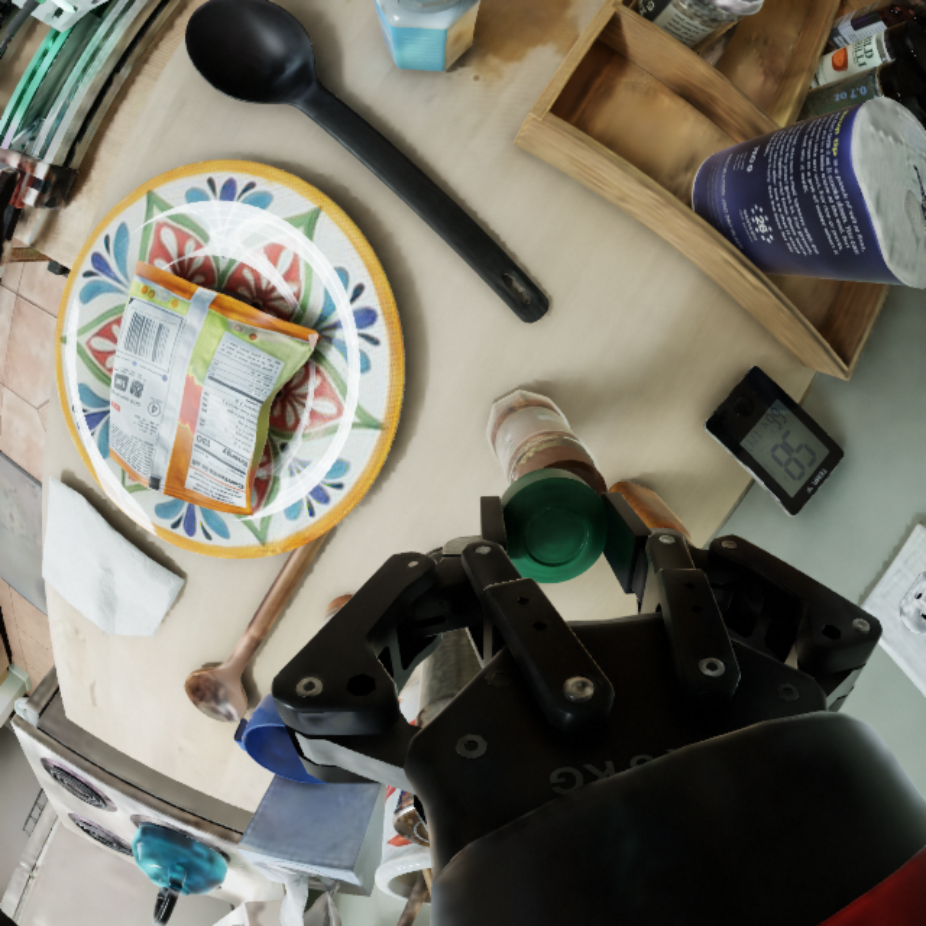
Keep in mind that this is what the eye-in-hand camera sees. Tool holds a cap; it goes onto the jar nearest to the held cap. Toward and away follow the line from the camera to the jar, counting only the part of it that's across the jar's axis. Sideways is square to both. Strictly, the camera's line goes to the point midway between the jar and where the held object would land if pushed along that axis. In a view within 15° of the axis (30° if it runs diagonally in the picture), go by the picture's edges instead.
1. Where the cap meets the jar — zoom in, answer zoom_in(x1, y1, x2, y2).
zoom_in(460, 410, 640, 590)
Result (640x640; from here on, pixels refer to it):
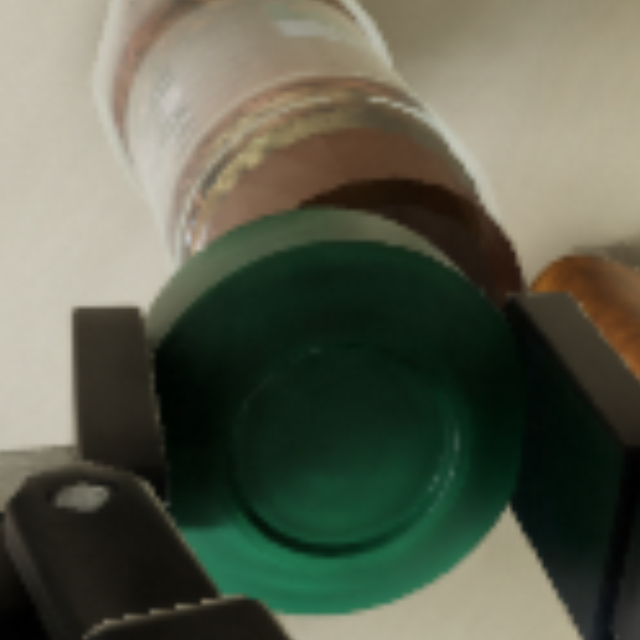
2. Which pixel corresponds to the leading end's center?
[311, 383]
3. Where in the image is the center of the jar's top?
[376, 327]
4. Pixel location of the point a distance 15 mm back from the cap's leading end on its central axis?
[335, 436]
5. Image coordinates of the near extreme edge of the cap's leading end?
[230, 228]
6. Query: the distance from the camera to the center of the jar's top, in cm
18.1 cm
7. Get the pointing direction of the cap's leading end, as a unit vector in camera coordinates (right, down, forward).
[0.01, -0.24, 0.97]
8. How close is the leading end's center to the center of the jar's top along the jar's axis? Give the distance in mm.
4.0 mm
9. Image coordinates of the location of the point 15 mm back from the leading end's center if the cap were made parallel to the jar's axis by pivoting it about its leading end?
[342, 453]
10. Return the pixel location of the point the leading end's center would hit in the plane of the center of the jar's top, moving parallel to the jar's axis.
[303, 366]
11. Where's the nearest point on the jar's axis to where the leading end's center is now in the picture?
[386, 344]
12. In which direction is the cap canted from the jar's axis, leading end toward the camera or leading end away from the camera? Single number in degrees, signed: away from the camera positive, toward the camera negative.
+8
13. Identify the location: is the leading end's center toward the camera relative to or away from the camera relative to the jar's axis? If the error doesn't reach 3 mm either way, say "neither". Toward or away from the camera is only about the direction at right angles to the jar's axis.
neither
